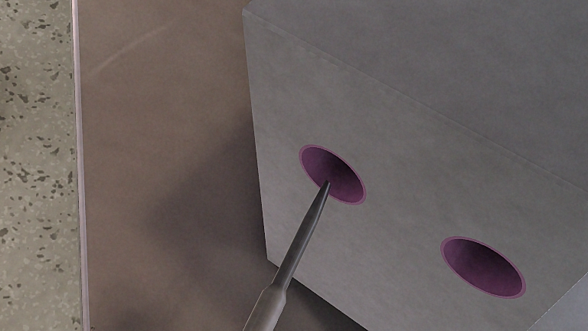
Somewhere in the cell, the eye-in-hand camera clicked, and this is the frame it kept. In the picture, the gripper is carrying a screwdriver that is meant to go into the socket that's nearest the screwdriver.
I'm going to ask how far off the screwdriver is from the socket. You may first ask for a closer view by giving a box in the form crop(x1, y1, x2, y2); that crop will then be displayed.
crop(150, 31, 450, 331)
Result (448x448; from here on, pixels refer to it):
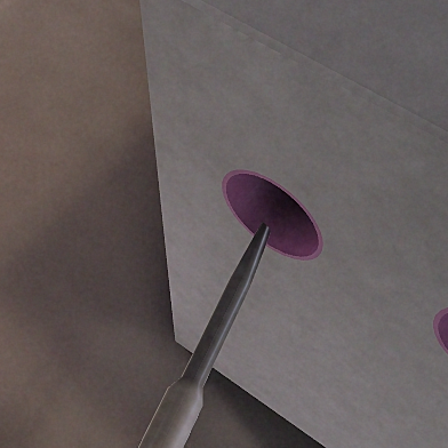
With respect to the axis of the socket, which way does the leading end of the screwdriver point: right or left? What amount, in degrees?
Left, 13°
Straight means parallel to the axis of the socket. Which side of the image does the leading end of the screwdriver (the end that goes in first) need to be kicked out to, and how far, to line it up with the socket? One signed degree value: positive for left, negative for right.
-13°
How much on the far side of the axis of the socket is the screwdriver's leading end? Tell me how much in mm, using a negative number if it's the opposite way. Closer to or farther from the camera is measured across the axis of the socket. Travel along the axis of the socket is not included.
-1.6
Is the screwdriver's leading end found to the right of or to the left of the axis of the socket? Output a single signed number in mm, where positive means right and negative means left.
0.4
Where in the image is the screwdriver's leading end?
(266, 227)
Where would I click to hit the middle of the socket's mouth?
(271, 216)
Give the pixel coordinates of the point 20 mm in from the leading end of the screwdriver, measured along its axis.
(182, 401)
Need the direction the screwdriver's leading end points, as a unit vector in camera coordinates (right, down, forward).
[0.41, -0.78, 0.47]
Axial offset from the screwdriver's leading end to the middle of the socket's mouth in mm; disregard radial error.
2.1 mm
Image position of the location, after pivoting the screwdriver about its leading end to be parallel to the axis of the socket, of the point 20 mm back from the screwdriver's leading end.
(141, 375)
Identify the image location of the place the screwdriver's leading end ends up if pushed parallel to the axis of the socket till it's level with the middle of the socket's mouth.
(278, 212)
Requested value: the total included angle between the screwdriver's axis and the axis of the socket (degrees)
13°
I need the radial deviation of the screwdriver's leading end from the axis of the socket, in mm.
1.7 mm
